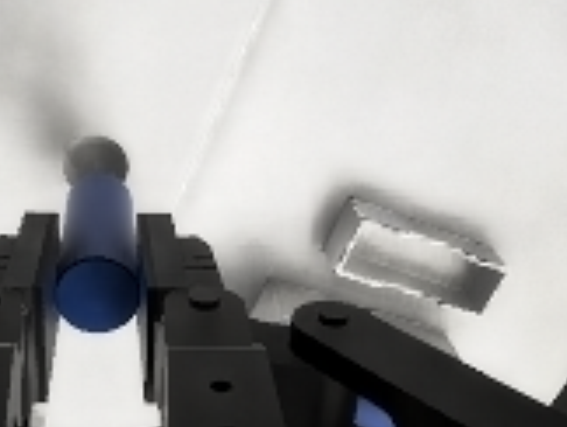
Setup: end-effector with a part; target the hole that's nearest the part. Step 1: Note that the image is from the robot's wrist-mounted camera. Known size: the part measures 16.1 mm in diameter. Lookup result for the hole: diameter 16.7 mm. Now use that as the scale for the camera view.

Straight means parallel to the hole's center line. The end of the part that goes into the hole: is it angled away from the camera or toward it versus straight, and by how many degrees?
Away from the camera, 5°
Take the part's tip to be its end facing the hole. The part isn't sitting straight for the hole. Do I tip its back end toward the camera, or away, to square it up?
Away
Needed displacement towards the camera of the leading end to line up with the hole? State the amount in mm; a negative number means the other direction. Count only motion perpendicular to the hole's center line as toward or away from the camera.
4.3
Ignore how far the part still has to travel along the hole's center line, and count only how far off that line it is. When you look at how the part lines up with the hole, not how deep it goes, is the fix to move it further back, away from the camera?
No
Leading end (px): [99, 203]
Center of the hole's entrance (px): [95, 166]
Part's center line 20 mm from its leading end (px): [98, 235]
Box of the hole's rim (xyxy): [62, 135, 127, 196]
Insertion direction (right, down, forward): [-0.01, -0.36, 0.93]
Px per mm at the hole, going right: 3.9
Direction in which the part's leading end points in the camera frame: [-0.03, -0.29, 0.96]
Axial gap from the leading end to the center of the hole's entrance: 12.6 mm
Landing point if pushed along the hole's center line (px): [100, 182]
